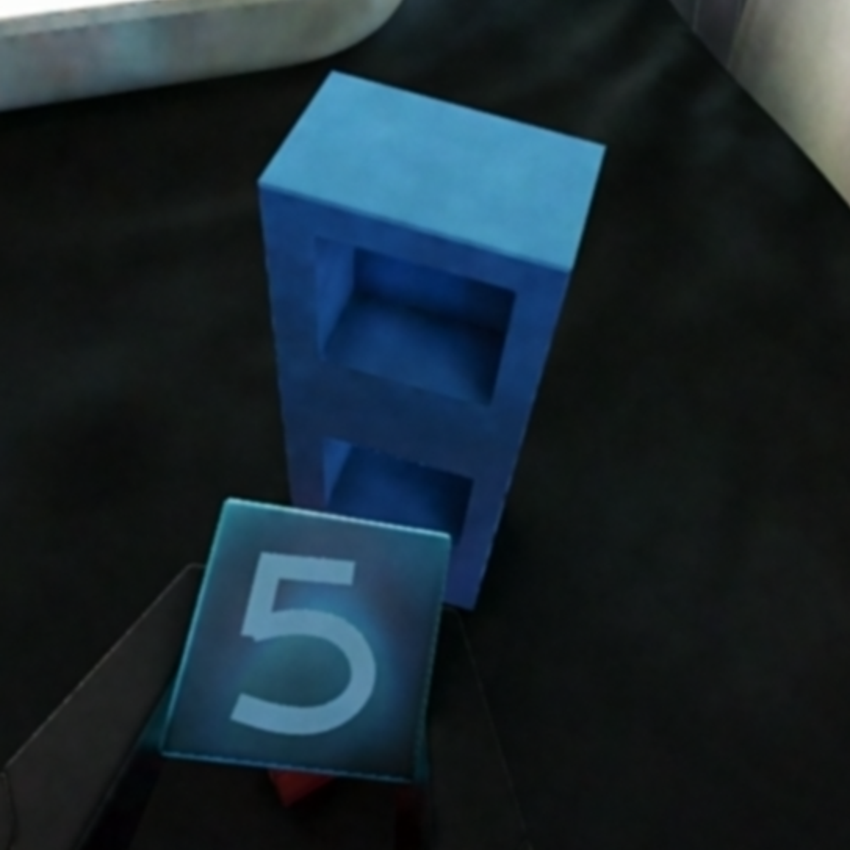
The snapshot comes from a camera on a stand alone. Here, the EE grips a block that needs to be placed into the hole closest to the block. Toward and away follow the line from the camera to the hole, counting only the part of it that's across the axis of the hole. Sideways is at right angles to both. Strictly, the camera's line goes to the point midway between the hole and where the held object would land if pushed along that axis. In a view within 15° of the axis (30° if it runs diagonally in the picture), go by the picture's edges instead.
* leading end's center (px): (336, 535)
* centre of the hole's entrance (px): (409, 328)
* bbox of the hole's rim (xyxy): [313, 234, 516, 407]
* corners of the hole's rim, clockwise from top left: (313, 234), (516, 290), (490, 407), (319, 359)
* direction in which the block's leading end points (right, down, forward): [0.11, -0.90, 0.43]
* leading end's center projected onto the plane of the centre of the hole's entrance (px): (410, 353)
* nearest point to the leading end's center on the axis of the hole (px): (331, 513)
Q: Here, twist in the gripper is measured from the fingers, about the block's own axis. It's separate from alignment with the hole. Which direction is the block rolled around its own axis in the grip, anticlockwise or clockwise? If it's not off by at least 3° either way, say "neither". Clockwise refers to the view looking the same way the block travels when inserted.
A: neither
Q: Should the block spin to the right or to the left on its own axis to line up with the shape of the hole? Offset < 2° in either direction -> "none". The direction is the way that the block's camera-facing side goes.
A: left
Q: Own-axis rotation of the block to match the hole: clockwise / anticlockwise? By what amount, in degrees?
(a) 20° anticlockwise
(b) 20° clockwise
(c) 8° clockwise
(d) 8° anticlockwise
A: d
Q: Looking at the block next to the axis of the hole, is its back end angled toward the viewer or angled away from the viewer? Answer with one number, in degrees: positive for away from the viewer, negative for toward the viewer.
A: 13
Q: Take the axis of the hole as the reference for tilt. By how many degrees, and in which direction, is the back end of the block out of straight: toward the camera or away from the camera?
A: 13°, away from the camera
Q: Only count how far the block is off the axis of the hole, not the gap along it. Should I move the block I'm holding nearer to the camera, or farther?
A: I should move it nearer.
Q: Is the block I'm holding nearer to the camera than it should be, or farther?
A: It's farther than it should be.
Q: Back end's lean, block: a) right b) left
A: a
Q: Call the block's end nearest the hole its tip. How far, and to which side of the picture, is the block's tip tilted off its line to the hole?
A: 11° to the left
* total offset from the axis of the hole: 7 mm
